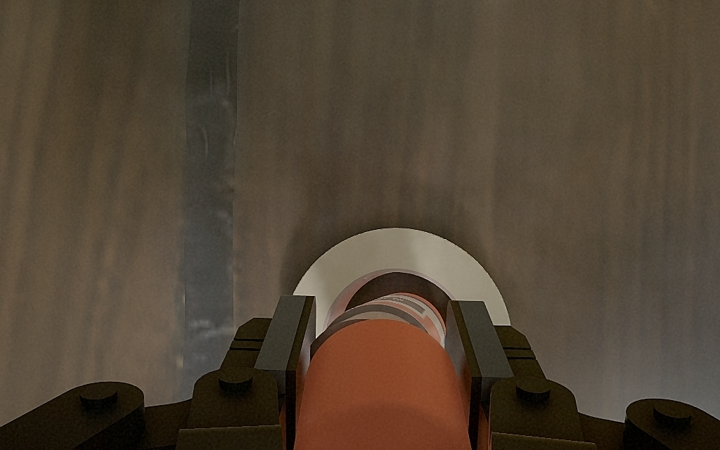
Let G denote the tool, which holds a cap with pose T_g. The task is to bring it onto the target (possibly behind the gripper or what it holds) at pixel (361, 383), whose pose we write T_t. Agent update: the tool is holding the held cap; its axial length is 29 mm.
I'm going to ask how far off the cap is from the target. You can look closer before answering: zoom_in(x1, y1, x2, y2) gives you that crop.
zoom_in(240, 110, 580, 450)
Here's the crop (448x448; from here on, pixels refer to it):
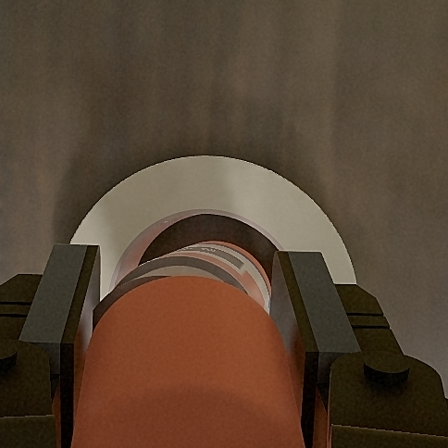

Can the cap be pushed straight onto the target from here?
Not yet. Tilt the cap's rear end 6° to the left and 19° toward the top of the picture, pivoting on its leading end. Move the cap 4.3 mm to the left. Then guide it straight on.
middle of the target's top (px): (160, 360)
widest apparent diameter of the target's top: 172 px
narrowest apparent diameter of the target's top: 166 px
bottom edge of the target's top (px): (160, 447)
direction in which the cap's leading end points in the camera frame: [0.02, -0.27, 0.96]

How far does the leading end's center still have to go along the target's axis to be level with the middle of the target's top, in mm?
Unclear when looking along the axis: probably 0 to 15 mm. A side view would help.
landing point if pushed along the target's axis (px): (190, 361)
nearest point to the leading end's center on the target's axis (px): (154, 367)
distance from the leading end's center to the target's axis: 4.3 mm
